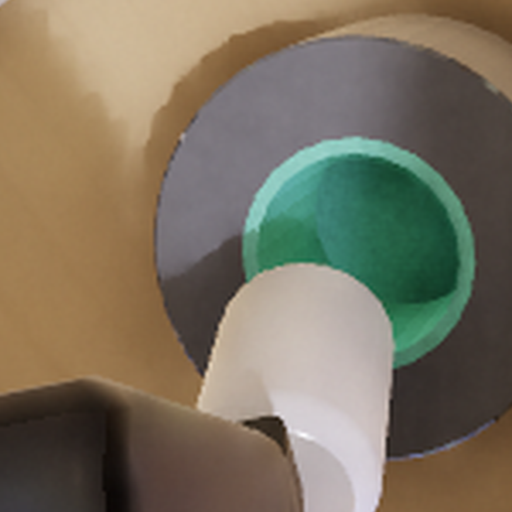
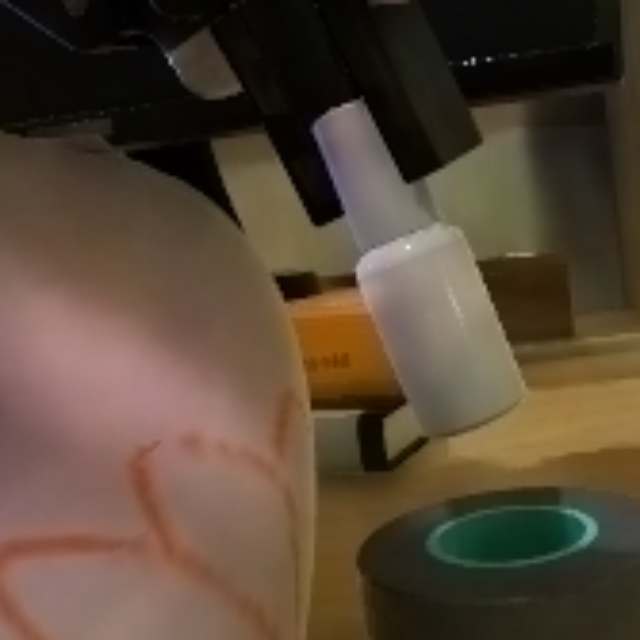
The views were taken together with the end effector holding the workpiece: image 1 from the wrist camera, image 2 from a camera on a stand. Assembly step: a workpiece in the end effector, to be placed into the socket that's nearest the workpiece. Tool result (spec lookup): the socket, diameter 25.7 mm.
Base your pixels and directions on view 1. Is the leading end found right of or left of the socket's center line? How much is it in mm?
Left, 1.0 mm
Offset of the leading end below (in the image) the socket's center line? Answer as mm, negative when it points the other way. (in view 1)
5.2
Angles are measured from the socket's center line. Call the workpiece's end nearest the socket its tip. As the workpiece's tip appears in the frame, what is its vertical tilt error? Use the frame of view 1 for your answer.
Tip tilted up
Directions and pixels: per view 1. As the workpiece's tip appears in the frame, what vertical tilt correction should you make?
Tip tilted down
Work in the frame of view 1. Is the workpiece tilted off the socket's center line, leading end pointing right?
No
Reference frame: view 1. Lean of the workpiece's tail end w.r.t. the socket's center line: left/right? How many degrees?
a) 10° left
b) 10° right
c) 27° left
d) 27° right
b
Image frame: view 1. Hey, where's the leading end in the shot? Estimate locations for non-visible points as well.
(307, 338)
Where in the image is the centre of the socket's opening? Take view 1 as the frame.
(356, 258)
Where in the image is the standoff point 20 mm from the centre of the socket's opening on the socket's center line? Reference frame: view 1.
(316, 294)
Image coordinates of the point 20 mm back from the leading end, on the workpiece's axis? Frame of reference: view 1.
(290, 426)
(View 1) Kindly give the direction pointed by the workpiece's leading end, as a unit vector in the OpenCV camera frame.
[0.10, -0.51, 0.85]
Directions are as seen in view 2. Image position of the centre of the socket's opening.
(511, 533)
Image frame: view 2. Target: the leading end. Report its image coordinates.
(476, 417)
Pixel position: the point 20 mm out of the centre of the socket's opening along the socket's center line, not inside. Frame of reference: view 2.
(498, 420)
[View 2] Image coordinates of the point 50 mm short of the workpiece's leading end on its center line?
(365, 147)
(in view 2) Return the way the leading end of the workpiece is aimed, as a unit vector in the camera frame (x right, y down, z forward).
[0.38, 0.92, 0.11]
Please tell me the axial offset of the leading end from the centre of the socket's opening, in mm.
20.2 mm
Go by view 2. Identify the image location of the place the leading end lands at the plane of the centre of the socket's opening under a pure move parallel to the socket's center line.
(488, 528)
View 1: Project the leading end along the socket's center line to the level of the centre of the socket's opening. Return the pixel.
(348, 298)
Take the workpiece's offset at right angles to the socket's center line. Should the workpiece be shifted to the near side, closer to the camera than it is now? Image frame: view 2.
Yes
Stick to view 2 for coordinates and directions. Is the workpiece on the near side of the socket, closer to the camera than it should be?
No
